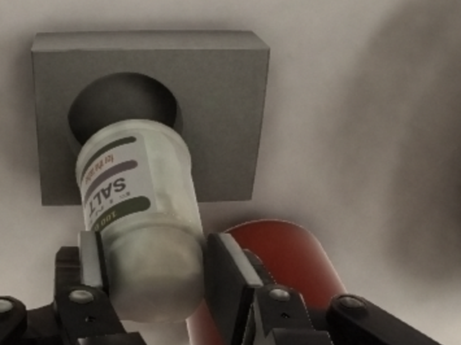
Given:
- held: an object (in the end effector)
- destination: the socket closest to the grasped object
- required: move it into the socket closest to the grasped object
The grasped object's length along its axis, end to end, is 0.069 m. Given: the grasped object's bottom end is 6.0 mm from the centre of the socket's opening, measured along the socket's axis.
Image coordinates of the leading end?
x=133, y=166
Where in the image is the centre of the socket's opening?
x=125, y=127
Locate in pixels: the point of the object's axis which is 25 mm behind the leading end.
x=141, y=209
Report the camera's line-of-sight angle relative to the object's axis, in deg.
38.2
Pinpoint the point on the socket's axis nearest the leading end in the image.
x=126, y=134
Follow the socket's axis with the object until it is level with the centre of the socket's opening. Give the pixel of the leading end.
x=131, y=159
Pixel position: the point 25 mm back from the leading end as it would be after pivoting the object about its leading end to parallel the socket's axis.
x=138, y=201
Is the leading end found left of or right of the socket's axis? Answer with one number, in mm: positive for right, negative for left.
+0.6
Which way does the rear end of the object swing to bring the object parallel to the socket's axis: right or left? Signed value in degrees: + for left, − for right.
+1.3
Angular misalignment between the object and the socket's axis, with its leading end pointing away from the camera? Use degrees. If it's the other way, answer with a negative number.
-8.5
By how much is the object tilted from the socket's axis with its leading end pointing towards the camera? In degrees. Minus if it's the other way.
+8.5
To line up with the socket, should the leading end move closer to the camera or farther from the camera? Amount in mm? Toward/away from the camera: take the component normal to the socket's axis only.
14.1 mm closer
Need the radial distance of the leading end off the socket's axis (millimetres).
14.1
